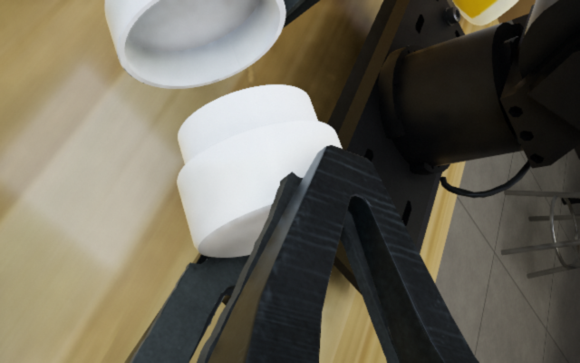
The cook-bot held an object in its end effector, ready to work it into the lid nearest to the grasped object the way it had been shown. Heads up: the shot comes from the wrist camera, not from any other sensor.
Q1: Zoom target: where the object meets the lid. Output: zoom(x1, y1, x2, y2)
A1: zoom(50, 0, 400, 350)
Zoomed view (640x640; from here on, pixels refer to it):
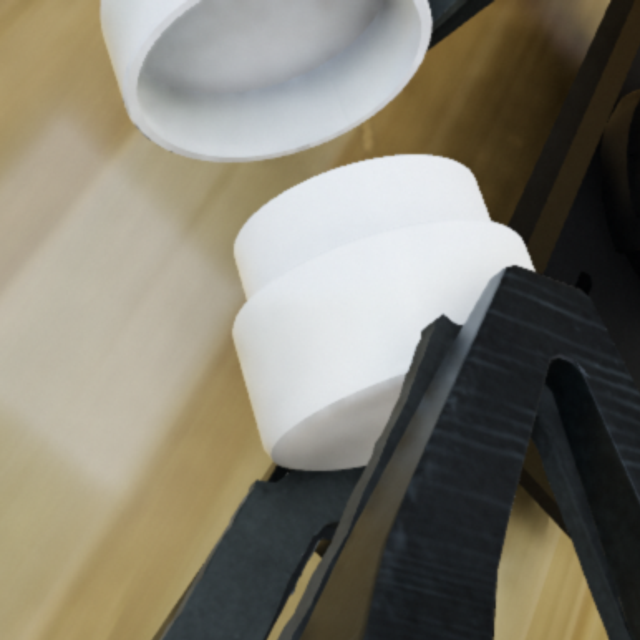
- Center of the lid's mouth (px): [283, 70]
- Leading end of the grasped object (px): [357, 224]
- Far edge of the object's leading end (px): [374, 269]
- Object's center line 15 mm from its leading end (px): [396, 342]
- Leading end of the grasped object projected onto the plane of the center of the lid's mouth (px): [323, 134]
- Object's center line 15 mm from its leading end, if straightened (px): [401, 339]
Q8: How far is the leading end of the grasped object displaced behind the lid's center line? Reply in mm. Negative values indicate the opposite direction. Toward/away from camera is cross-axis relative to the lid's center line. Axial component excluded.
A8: 15
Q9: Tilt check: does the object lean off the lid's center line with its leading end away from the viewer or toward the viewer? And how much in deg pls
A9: Toward, 1°
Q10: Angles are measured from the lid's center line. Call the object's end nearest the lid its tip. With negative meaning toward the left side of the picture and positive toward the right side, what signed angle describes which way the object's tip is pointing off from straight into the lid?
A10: +2°
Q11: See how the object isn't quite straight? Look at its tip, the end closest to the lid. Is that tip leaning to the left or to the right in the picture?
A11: Right
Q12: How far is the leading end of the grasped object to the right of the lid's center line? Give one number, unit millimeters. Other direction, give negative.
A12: 2
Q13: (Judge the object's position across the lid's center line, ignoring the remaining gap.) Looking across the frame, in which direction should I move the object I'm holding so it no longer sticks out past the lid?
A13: To the left.
